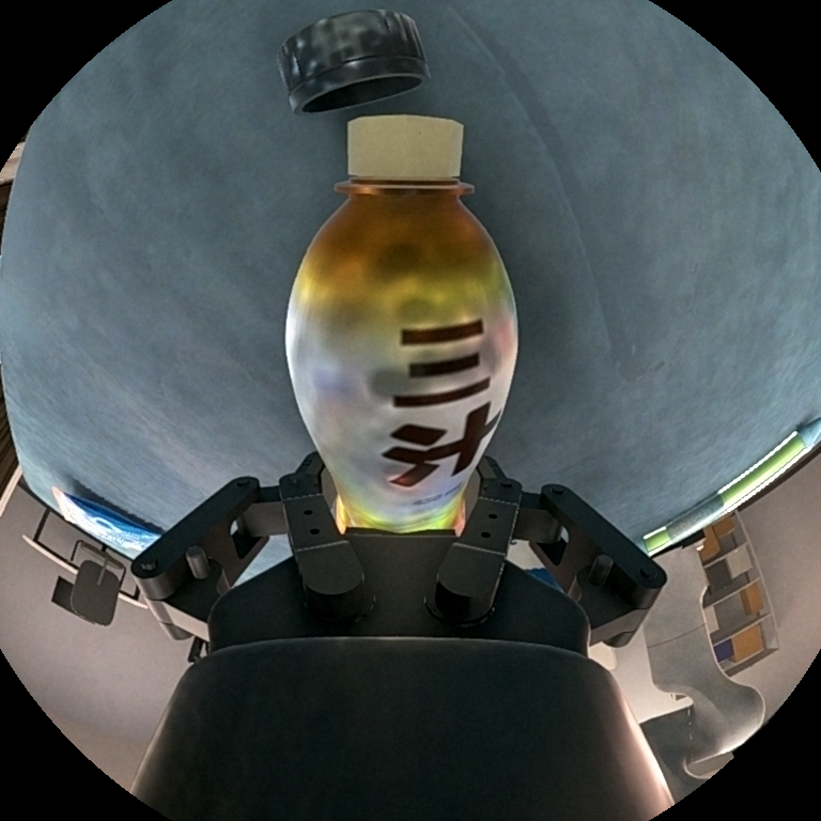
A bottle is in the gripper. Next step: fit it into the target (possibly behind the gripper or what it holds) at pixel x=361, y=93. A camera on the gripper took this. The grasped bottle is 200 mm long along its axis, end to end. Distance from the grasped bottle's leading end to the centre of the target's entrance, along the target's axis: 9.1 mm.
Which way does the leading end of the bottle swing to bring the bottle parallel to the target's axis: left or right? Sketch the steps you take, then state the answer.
Leading end at (405, 120)
50 mm back along its center line: (402, 309)
If it were straight, that would be at (444, 306)
The difference has a component of 42.7 px left
At about 3.65 px/mm, that's 42.7 / 3.65 = 11.7 mm
Its back end leans asin(11.7 / 50) = 14° that way, so its leading end points right
Answer: left

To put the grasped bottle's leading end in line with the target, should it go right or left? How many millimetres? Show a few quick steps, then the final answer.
Leading end at (405, 120), target at (361, 93)
Gap along the axis ≈ 9.1 mm
Pushed straight in, it lands at (397, 85)
Its miss has a component of 36.2 px right
Scale that way ≈ 4.65 px/mm
Offset = 36.2 / 4.65 = 7.8 mm
Answer: left, 7.8 mm
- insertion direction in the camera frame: [-0.21, -0.69, -0.69]
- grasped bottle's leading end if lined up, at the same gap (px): (371, 128)
